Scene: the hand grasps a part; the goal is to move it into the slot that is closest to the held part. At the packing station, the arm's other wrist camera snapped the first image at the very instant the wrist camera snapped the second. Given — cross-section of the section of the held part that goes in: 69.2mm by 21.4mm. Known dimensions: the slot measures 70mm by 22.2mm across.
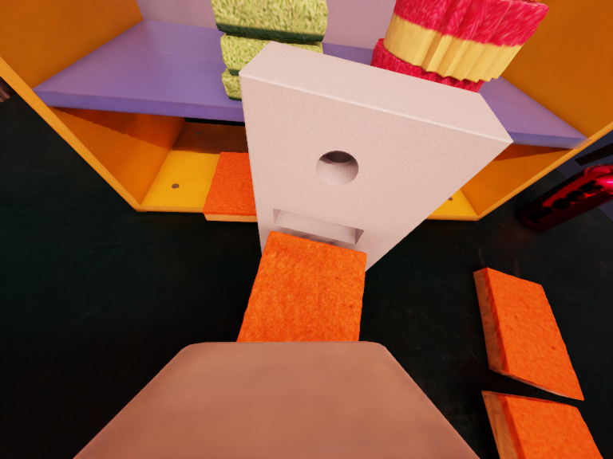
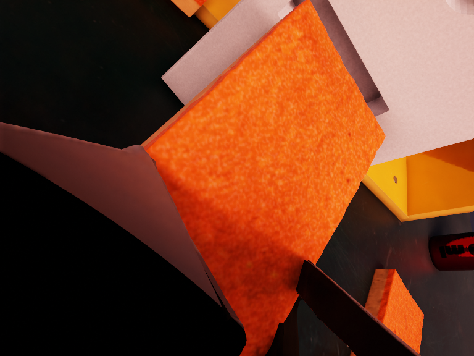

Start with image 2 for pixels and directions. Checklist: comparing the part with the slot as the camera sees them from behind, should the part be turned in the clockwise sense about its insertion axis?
No

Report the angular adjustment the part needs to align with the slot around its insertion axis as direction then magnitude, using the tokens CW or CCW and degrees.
CCW 1.6

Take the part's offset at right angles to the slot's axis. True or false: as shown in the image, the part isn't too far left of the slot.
True

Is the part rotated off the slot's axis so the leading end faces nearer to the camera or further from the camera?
nearer

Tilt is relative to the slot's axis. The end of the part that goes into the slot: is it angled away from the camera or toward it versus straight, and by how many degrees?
Toward the camera, 10.0°
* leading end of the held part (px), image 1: (317, 244)
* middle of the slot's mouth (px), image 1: (316, 227)
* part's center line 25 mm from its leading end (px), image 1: (310, 279)
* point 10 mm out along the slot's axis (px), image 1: (314, 238)
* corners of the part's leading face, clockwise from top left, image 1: (271, 228), (368, 252), (357, 258), (272, 237)
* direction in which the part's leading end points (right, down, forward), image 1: [0.22, -0.91, 0.36]
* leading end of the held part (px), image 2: (332, 81)
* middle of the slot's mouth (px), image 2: (334, 62)
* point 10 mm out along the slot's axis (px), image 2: (329, 72)
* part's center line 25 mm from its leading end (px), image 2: (306, 115)
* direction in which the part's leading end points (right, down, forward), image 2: [0.57, -0.69, 0.45]
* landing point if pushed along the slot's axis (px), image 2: (340, 66)
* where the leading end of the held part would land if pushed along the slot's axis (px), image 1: (321, 227)

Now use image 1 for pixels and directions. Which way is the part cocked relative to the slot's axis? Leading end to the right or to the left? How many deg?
1.3° right
